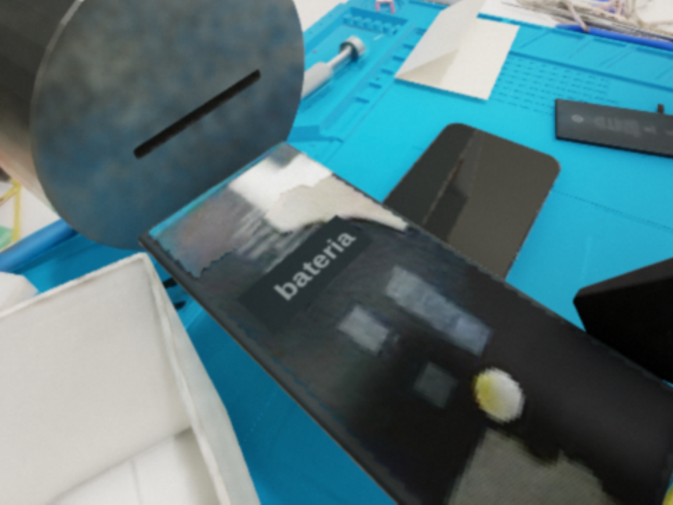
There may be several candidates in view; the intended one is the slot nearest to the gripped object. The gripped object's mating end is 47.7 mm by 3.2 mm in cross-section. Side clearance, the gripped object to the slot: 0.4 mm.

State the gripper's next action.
Tilt the gripped object's tail end 5° toward the top of the picture and 2° further from the camera, pivoting on its leading end. Shift the gripped object 17 mm toward the top of the picture and 5 mm further from the camera. Then guide it straight in.
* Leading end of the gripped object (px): [217, 186]
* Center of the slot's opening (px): [203, 110]
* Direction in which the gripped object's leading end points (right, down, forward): [-0.74, -0.46, 0.48]
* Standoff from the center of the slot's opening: 23 mm
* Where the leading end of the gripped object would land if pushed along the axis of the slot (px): [163, 152]
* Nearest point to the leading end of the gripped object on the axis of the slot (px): [257, 138]
